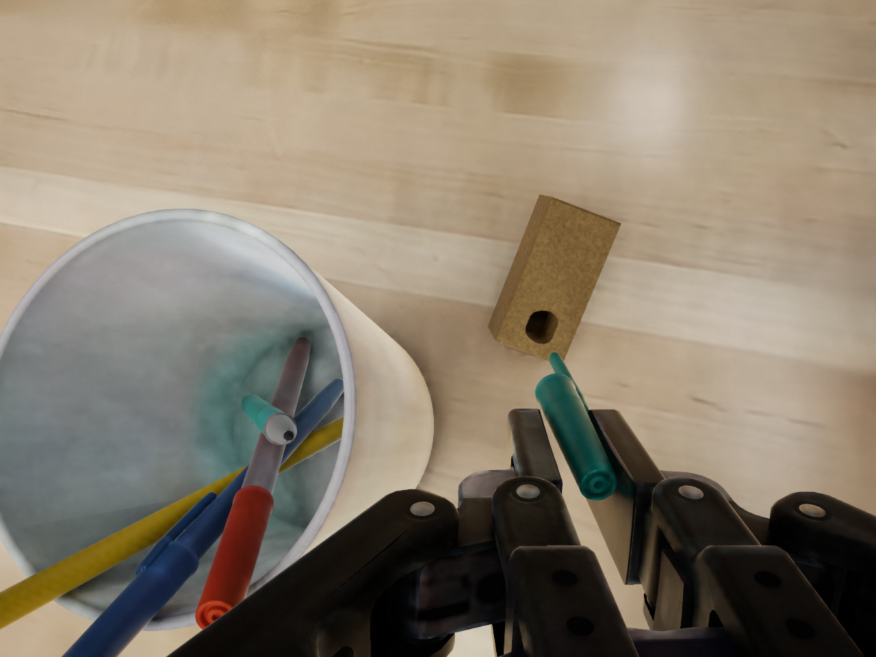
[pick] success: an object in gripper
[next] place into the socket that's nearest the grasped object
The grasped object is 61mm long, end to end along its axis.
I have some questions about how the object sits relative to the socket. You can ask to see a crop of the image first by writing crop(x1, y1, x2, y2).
crop(510, 280, 650, 420)
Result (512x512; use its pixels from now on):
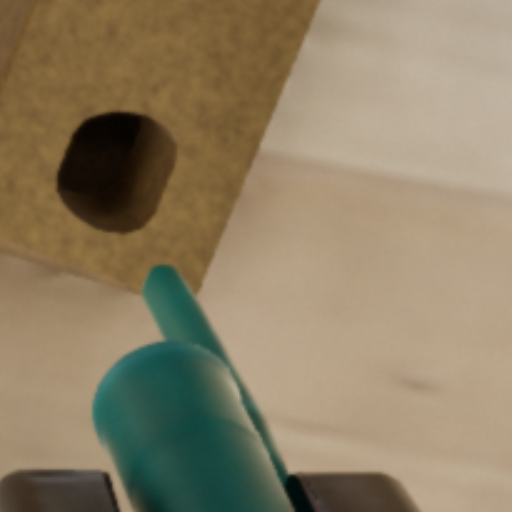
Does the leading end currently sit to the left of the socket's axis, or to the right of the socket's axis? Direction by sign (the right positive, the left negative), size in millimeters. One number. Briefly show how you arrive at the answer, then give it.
Leading end at [157, 279], socket at [115, 170]
Gap along the axis ≈ 12.8 mm
Pushed straight in, it lands at [124, 238]
Its miss has a component of 11.2 px to the right
Scale that way ≈ 12.38 px/mm
Offset = 11.2 / 12.38 = 0.9 mm
=> +0.9
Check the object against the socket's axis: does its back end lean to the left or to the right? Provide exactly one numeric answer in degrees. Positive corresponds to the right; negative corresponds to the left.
+1
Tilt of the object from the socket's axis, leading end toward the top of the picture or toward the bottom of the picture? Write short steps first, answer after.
Leading end at [157, 279]
30 mm back along its center line: [255, 478]
If it were straight, that would be at [255, 398]
The difference has a component of 82.5 px toward the bottom of the picture
At about 14.77 px/mm, that's 82.5 / 14.77 = 5.6 mm
Its back end leans asin(5.6 / 30) = 11° that way, so its leading end points toward the top of the picture
=> up
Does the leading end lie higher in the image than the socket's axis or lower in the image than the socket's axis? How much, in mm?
5.6 mm lower
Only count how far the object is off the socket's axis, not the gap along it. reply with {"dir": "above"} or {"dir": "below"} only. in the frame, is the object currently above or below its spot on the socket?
{"dir": "below"}
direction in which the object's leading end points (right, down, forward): [-0.06, -0.40, 0.92]
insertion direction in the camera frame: [-0.05, -0.22, 0.97]
